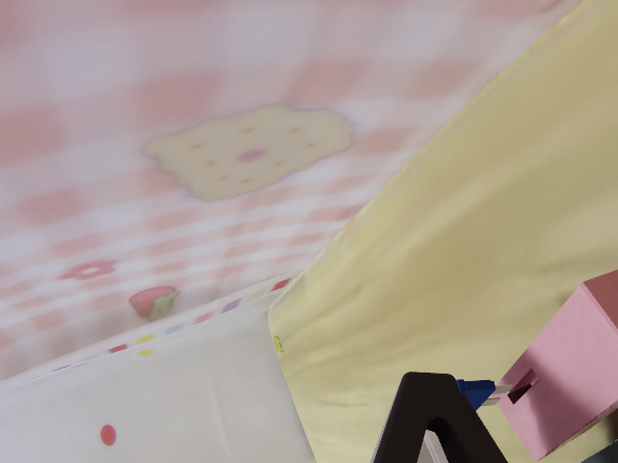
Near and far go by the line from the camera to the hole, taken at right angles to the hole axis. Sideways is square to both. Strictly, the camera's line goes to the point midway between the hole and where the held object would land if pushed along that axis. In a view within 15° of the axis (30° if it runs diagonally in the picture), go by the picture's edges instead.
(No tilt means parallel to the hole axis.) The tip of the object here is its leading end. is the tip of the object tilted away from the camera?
no
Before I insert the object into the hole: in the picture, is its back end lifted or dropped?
Lifted
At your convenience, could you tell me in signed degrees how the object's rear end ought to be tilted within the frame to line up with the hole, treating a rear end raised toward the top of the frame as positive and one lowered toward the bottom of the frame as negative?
-18.1°
